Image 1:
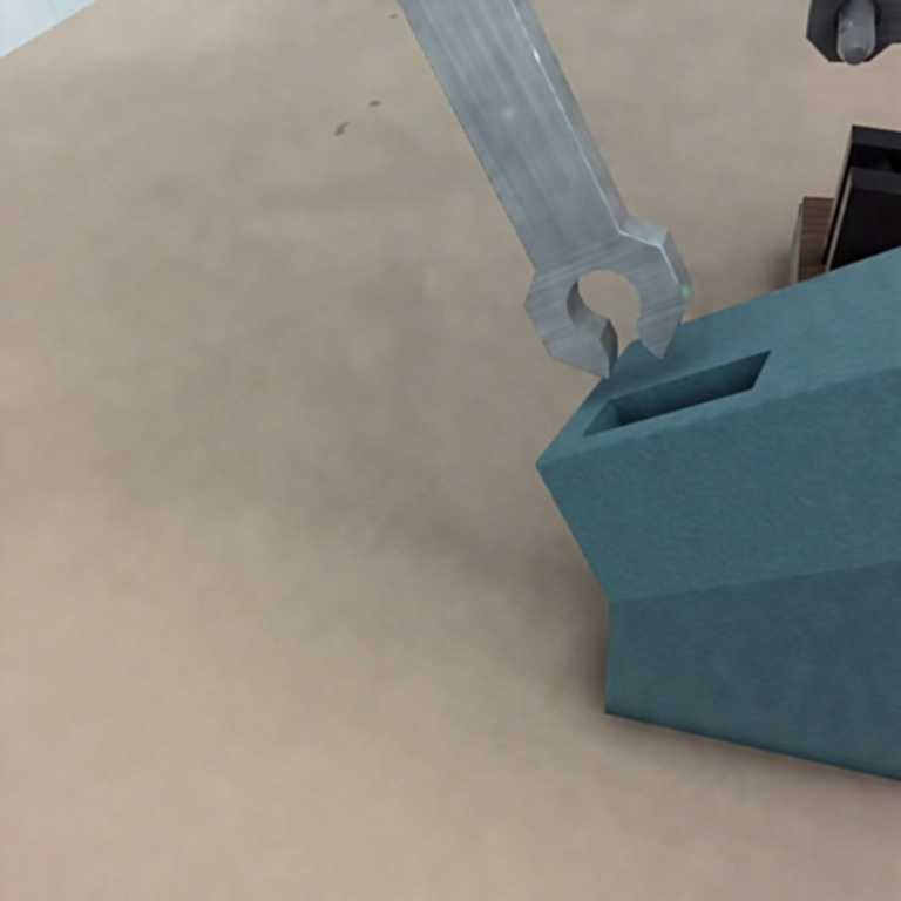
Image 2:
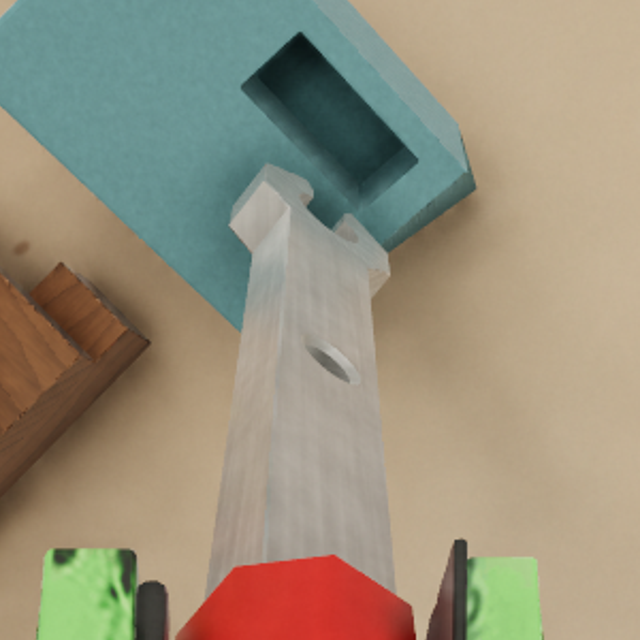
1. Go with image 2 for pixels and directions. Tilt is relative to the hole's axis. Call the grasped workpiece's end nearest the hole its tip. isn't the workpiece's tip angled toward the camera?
no
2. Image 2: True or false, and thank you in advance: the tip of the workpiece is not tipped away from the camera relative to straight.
False
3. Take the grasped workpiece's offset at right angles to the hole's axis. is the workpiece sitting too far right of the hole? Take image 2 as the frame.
no
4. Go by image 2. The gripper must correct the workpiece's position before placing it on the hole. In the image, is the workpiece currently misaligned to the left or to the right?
To the left
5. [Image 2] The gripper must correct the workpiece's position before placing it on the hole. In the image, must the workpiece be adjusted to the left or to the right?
To the right
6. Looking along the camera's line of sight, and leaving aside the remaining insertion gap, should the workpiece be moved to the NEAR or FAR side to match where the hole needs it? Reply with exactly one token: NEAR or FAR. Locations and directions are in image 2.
NEAR
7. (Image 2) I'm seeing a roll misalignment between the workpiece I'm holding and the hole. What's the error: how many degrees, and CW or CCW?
9° CCW
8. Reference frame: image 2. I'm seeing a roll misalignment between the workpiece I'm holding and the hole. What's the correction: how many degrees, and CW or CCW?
9° CW
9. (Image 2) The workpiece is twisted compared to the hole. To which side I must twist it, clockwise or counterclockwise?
Clockwise
